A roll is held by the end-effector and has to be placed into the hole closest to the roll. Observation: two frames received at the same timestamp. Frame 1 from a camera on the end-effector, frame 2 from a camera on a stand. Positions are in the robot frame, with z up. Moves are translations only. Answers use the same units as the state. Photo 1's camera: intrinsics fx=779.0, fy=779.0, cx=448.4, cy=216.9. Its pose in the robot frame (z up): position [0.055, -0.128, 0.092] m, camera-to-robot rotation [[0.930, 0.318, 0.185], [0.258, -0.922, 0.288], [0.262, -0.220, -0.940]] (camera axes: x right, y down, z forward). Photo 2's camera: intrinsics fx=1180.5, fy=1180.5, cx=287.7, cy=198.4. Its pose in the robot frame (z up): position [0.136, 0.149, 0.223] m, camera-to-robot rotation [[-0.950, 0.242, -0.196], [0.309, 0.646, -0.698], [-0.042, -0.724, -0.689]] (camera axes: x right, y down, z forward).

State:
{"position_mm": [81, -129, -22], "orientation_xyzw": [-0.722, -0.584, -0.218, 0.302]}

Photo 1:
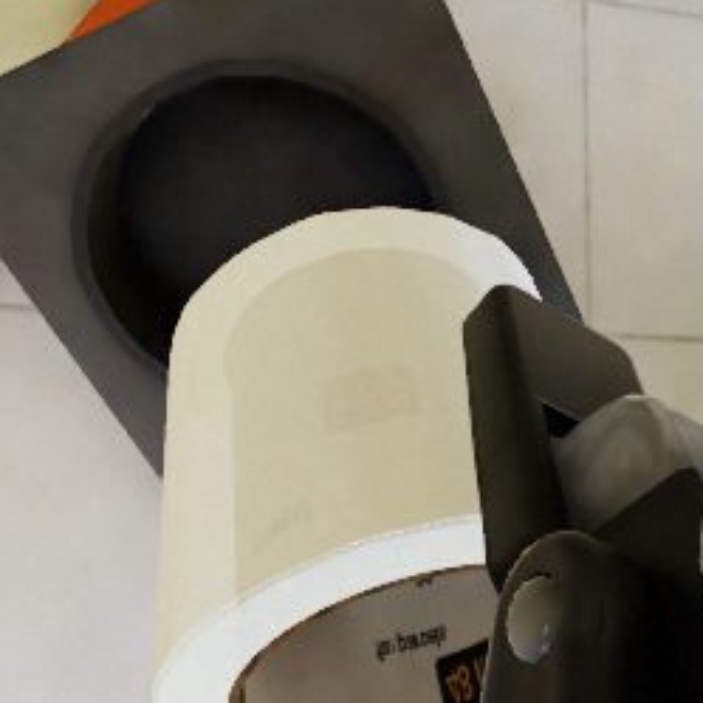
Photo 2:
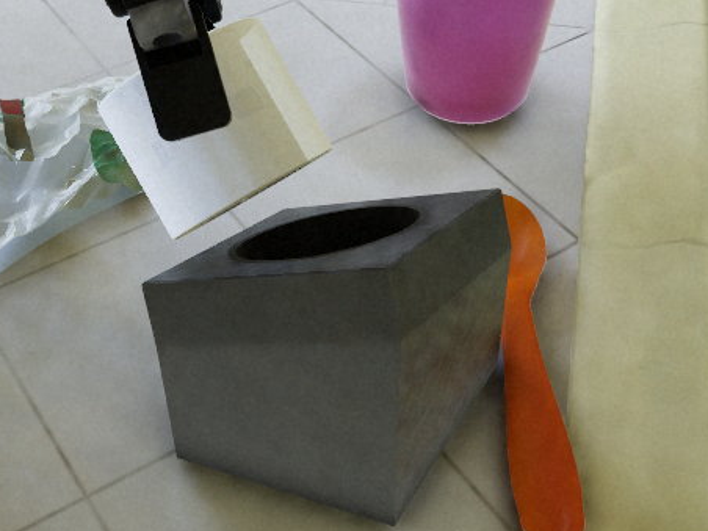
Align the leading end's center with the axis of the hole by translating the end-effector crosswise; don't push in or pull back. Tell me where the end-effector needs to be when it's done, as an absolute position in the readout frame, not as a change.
[61, -125, -19]
